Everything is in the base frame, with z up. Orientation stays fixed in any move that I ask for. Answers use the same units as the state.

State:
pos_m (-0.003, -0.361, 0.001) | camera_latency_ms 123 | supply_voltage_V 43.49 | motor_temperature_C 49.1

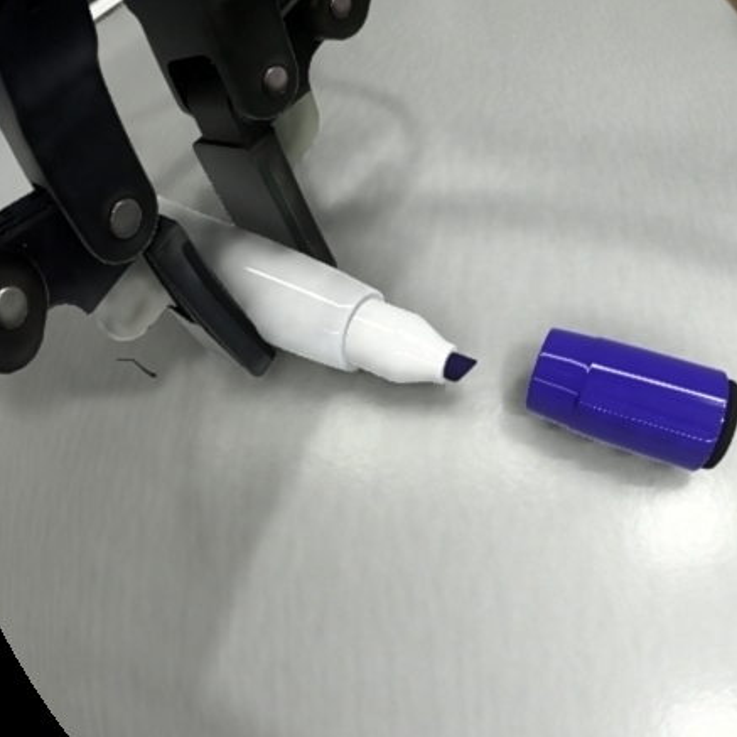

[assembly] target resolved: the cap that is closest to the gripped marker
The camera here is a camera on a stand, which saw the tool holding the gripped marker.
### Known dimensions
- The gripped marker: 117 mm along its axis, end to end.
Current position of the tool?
(-0.003, -0.361, 0.001)
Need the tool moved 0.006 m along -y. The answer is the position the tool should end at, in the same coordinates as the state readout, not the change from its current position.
(-0.003, -0.367, 0.001)
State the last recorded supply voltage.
43.49 V
